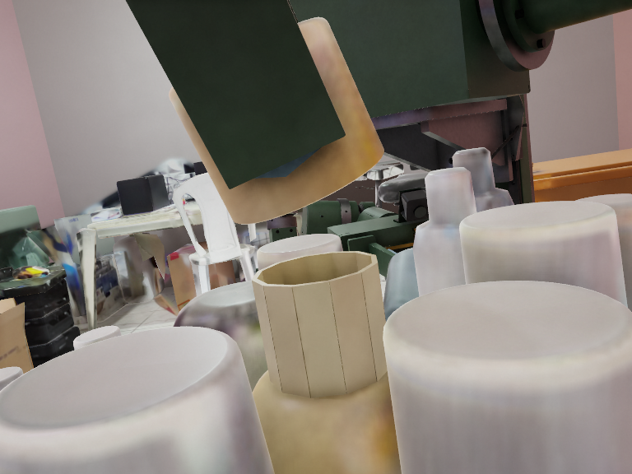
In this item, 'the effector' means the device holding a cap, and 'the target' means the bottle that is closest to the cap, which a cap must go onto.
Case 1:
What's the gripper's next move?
Tilt the cap's tail end 16 deg right and 8 deg away from the camera, pivoting on its leading end. Move the cap 1.5 mm left and 8.7 mm away from the camera. Then push it straight on.
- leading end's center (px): [308, 184]
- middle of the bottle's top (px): [315, 267]
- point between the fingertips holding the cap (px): [291, 138]
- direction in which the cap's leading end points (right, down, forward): [0.41, 0.86, 0.30]
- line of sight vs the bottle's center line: 77 deg
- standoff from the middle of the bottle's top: 22.4 mm
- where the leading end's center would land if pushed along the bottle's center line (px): [322, 274]
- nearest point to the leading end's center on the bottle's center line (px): [301, 183]
